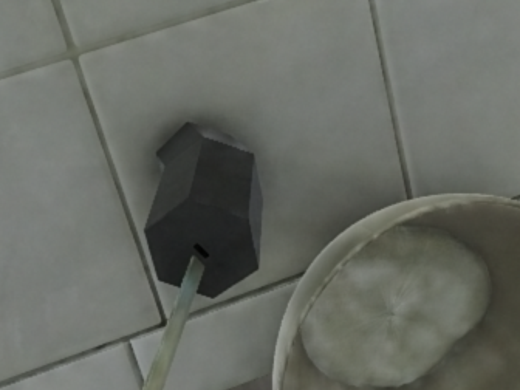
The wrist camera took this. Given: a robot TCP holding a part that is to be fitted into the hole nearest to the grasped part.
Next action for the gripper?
Swing the part's rear end 5° to the right and 2° toward the viewer, pivoting on its leading end. Roll it 2° anticlockwise, as seen from its rear end. Move the part 1.8 mm toward the viewer. Then push it straight in.
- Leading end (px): [198, 262]
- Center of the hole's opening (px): [201, 250]
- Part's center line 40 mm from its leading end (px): [163, 359]
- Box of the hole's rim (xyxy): [192, 242, 210, 258]
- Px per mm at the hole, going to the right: 3.4
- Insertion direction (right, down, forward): [0.11, -0.46, 0.88]
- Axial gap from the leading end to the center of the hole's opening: 3.3 mm
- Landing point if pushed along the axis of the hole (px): [199, 255]
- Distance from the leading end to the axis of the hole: 1.8 mm
